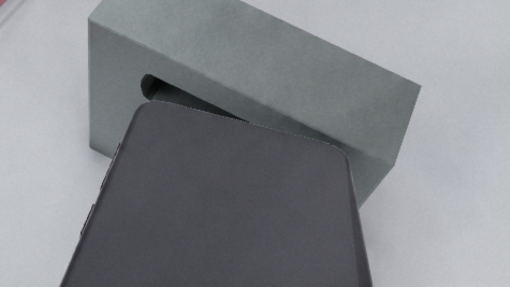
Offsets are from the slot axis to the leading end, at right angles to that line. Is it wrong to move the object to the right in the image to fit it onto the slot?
Yes
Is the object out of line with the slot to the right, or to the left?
right
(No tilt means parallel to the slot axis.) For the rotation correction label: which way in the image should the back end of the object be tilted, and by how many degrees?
Left, 11°
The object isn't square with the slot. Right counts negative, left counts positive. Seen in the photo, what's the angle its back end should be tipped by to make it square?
11°
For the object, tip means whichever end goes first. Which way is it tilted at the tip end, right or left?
left
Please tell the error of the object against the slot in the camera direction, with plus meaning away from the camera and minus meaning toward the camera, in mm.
-18 mm
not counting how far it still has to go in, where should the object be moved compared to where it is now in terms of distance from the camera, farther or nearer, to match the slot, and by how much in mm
farther, 18 mm
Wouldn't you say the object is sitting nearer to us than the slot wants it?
Yes
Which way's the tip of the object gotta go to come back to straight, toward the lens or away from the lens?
Toward
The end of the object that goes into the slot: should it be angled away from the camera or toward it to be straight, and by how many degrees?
Toward the camera, 31°
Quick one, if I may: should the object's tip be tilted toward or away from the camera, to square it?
Toward
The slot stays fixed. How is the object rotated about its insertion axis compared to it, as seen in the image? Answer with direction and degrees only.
counterclockwise 3 degrees
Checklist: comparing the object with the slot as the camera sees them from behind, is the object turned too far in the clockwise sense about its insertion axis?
No
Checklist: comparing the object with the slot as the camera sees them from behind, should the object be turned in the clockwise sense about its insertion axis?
Yes
